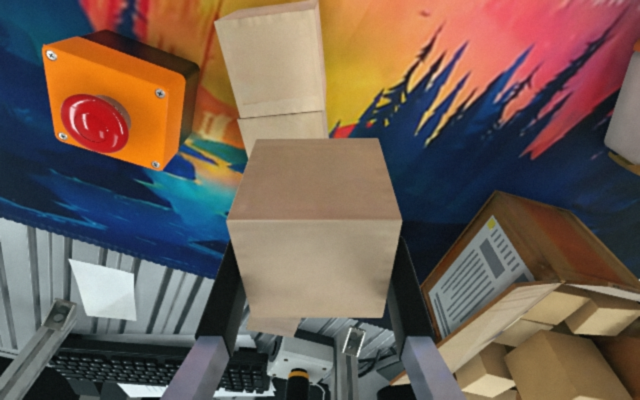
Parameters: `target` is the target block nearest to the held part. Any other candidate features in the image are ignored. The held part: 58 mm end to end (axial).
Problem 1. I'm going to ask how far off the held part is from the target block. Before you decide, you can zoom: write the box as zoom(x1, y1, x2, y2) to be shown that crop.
zoom(140, 40, 500, 400)
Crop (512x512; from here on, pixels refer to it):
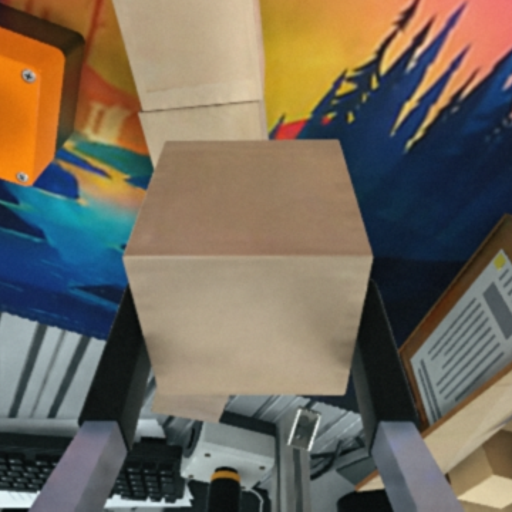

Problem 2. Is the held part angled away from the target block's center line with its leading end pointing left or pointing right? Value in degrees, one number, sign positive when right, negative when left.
-1

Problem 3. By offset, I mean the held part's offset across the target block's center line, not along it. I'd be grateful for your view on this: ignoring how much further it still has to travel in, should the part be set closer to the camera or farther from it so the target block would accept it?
farther

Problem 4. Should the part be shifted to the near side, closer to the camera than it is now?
No

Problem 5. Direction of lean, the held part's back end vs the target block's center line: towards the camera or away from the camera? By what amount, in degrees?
1° away

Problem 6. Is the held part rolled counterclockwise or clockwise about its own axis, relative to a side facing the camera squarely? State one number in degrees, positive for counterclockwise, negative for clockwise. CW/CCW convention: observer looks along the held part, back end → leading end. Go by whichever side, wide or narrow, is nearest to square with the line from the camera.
2
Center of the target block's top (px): (208, 161)
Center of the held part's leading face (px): (252, 209)
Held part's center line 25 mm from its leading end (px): (251, 254)
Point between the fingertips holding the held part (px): (251, 295)
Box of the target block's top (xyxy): [136, 100, 270, 212]
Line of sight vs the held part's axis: 36°
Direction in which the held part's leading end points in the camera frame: [0.01, -0.62, 0.78]
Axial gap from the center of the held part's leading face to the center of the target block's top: 64.9 mm
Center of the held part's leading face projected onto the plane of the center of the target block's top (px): (257, 134)
